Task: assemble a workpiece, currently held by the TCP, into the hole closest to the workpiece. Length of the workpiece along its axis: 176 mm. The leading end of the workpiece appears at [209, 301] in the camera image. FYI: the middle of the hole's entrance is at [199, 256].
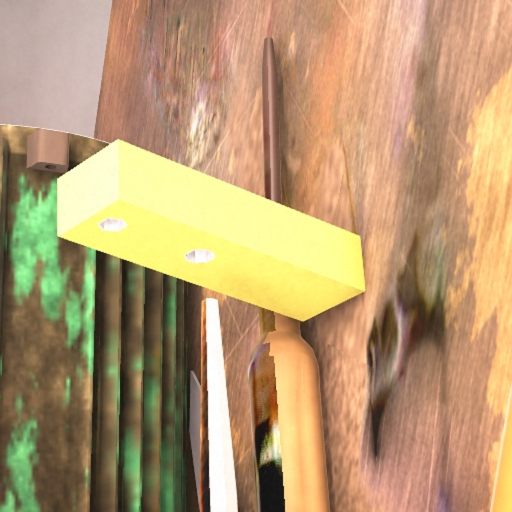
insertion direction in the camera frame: [-0.05, -0.89, 0.45]
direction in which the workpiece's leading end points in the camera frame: [-0.05, -0.89, 0.45]
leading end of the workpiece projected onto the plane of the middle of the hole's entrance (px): [207, 255]
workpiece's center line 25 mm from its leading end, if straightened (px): [212, 367]
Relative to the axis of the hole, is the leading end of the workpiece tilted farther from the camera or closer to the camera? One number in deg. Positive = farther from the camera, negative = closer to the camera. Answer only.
0
